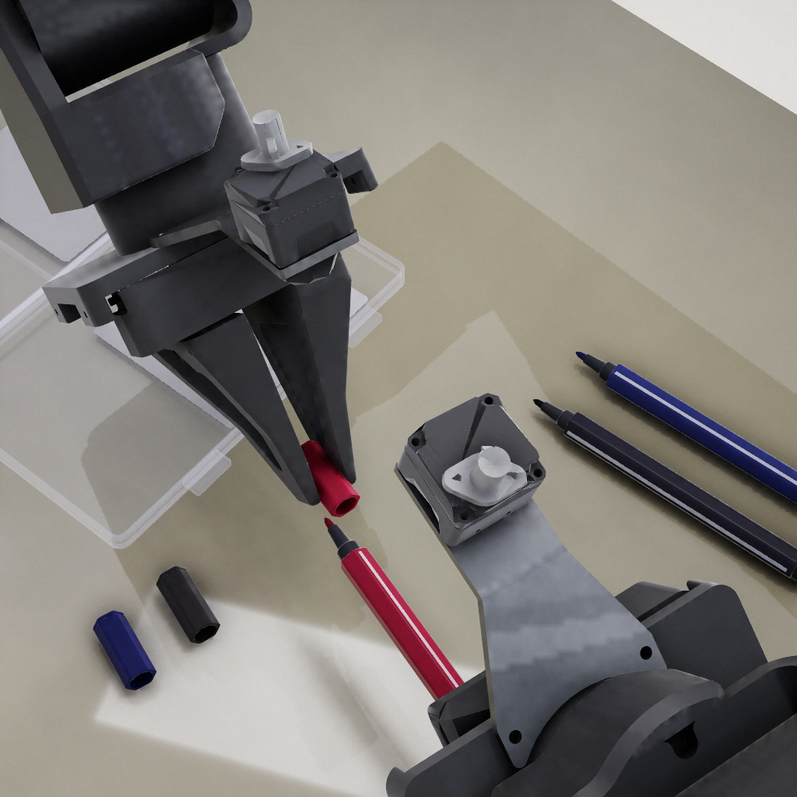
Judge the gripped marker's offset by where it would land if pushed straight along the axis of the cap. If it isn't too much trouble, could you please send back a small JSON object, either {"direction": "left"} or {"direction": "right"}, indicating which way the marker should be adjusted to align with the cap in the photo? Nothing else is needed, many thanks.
{"direction": "right"}

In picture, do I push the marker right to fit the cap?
Yes

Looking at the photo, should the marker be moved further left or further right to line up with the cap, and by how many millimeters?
Further right, 7.8 mm

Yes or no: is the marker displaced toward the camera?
Yes
